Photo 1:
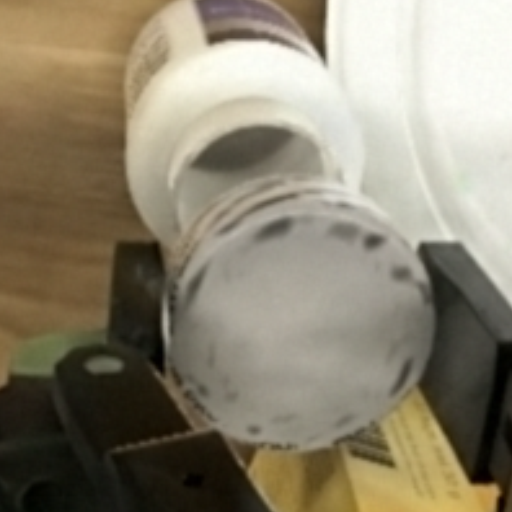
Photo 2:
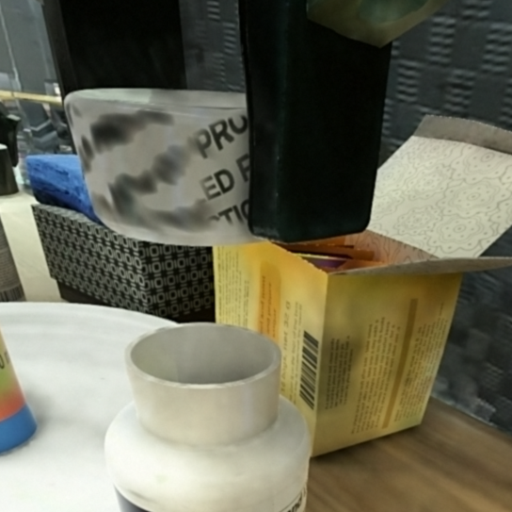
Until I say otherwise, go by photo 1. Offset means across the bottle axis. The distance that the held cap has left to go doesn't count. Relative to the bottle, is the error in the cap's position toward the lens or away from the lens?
Away from the lens
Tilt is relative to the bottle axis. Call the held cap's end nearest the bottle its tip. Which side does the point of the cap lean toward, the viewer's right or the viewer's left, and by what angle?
The viewer's left, 2°
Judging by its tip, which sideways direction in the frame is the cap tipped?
Left
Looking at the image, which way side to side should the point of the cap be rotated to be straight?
Right
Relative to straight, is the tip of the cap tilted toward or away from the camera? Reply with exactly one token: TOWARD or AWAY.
AWAY
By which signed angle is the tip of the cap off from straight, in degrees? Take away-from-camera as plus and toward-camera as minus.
+5°
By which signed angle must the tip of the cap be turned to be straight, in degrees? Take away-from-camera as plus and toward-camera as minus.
-5°
